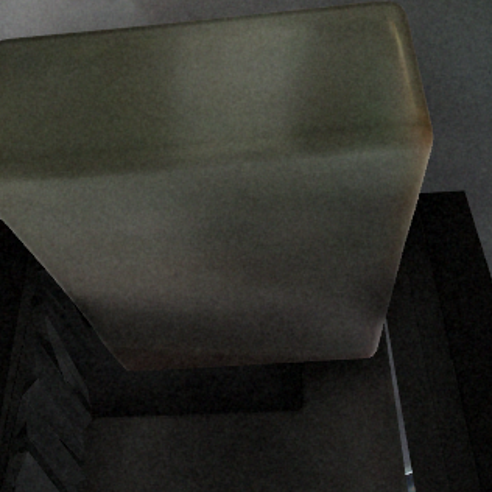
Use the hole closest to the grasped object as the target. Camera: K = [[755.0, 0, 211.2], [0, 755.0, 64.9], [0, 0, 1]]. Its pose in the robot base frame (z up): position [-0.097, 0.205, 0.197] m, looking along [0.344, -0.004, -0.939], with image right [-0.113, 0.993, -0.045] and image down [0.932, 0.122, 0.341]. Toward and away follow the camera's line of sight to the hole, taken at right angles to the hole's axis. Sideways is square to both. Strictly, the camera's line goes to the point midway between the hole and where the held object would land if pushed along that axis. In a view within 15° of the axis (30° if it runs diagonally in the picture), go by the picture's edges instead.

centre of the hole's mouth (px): (173, 361)
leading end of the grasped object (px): (244, 318)
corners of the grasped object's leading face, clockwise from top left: (127, 280), (360, 266), (373, 360), (124, 373)
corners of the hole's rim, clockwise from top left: (54, 317), (297, 306), (305, 410), (43, 419)
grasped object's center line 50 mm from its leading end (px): (218, 212)
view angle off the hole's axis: 16.6 degrees
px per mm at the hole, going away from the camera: 5.4
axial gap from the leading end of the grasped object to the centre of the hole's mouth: 1 mm
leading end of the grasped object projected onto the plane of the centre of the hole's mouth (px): (245, 319)
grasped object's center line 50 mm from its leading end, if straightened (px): (217, 207)

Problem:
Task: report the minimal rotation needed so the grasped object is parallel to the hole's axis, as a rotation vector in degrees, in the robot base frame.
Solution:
[0, -1, 0]

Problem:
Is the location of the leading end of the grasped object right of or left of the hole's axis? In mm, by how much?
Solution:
right, 15 mm

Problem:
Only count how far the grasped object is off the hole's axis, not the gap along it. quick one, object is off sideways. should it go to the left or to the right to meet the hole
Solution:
to the left

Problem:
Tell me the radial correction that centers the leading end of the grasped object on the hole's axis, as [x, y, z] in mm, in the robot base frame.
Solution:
[6.9, -12.7, 5.8]

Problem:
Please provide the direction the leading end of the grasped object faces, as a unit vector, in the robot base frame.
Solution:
[0.80, 0.17, -0.58]

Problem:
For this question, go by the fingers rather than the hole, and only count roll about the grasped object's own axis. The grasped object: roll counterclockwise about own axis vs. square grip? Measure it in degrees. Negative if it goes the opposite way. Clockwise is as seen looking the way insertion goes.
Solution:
0.4

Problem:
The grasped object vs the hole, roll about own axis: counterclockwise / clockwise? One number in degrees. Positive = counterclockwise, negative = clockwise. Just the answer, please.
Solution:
0.8

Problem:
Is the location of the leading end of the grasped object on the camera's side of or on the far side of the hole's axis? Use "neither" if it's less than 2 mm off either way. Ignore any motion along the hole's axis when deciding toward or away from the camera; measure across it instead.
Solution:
neither

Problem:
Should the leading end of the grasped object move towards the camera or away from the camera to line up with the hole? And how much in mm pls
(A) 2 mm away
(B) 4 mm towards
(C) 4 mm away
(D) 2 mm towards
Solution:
D

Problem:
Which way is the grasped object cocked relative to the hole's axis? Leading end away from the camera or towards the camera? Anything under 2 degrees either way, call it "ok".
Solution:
ok
